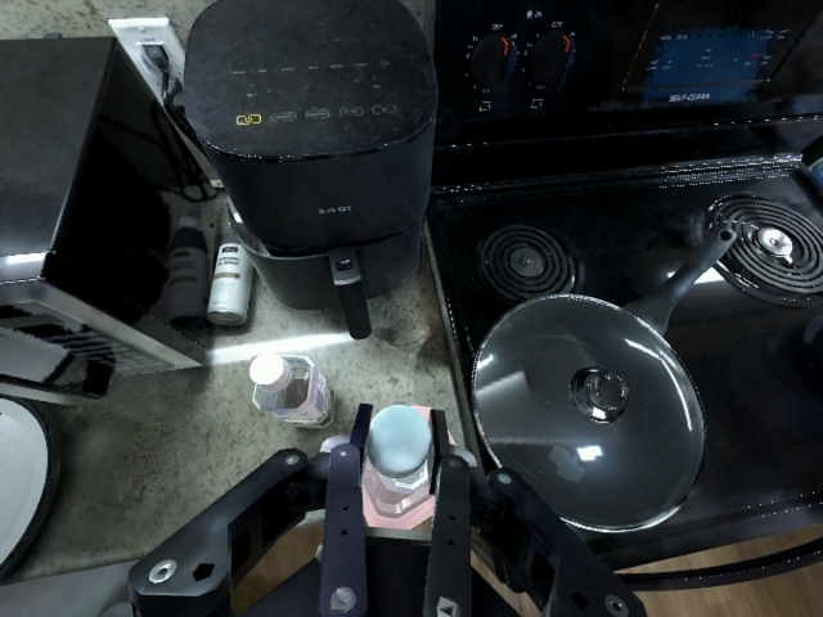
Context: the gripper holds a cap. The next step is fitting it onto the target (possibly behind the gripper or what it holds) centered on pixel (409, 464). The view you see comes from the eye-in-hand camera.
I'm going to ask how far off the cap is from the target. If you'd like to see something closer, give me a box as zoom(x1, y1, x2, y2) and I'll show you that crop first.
zoom(310, 380, 470, 540)
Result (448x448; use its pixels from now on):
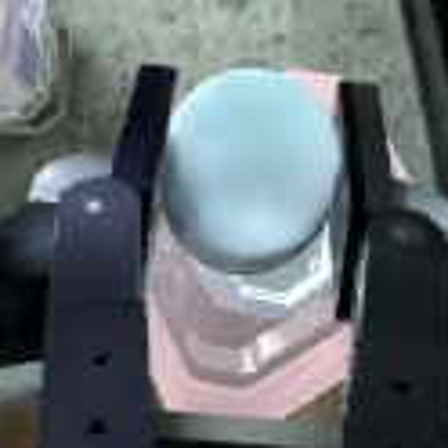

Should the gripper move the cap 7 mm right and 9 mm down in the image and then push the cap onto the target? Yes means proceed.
No. Swing the cap's rear end 4.2 degrees down in the image, pivoting on its leading end. Then make that move, and slide it straight on.

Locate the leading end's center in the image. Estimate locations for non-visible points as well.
[247, 180]

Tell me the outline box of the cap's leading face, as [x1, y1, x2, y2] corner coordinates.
[160, 93, 332, 274]

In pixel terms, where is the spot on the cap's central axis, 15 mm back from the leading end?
[250, 168]

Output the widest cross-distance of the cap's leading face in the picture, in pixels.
183

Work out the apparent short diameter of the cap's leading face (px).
171

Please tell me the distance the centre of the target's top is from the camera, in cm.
22.6 cm

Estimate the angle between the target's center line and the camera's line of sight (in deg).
2.5

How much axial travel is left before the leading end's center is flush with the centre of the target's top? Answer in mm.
Can't tell exactly when looking along the axis: roughly 29 to 53 mm. A look from the side would settle it.

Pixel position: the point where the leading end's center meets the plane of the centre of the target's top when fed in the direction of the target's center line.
[245, 189]

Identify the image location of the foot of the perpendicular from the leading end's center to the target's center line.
[287, 234]
